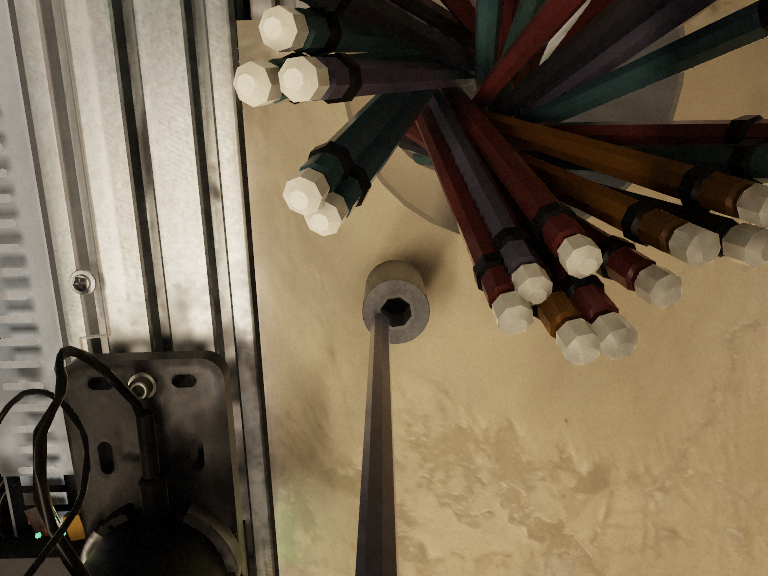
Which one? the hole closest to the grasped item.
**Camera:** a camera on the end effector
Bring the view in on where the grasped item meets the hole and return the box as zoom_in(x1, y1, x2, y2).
zoom_in(340, 260, 450, 370)
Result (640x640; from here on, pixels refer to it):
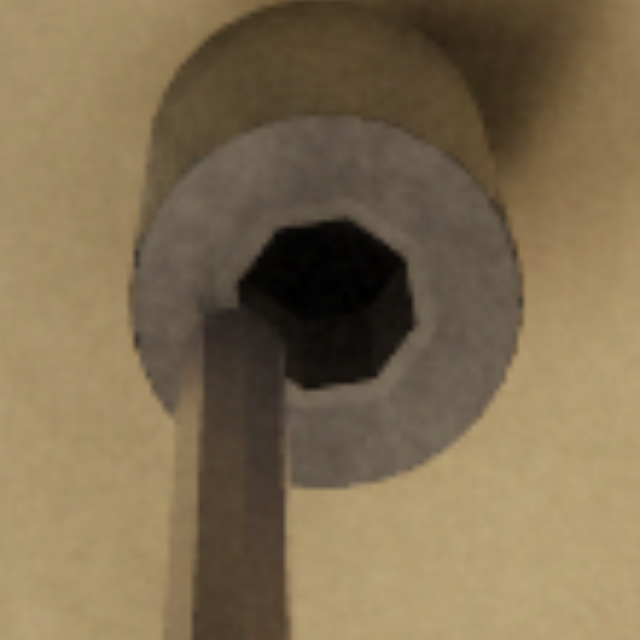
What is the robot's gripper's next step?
Move the grasped item 6.4 mm to the right and 2.6 mm nearer to the camera. Then slide it straight in.
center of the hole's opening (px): [326, 304]
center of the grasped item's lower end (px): [233, 353]
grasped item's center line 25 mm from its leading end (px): [232, 468]
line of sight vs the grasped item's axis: 16°
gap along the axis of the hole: 2.4 mm
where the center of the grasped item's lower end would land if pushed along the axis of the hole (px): [233, 343]
